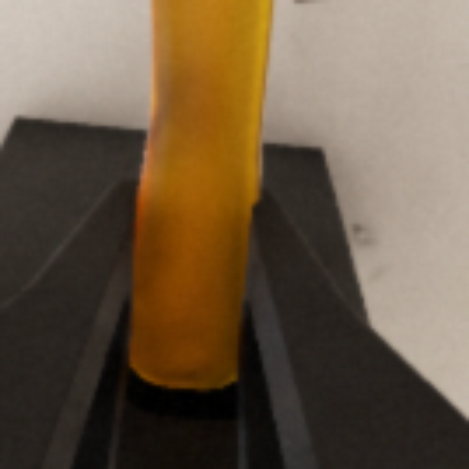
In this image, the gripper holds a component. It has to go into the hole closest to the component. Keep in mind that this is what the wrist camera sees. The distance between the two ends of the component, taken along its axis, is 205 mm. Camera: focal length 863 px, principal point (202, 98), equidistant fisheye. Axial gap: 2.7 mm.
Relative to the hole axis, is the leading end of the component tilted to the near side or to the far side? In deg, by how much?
0°
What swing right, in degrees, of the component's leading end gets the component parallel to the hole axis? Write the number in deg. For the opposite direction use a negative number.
-3
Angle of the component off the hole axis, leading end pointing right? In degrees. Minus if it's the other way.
+3
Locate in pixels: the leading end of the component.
(186, 376)
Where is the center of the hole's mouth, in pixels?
(187, 390)
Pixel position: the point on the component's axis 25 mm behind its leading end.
(195, 234)
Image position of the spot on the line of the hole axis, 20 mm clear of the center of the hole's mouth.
(203, 283)
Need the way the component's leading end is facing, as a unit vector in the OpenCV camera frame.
[-0.06, 0.92, 0.40]
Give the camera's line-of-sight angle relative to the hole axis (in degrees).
47
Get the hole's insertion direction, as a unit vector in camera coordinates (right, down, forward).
[-0.11, 0.91, 0.39]
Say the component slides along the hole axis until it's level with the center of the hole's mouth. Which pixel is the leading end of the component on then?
(184, 389)
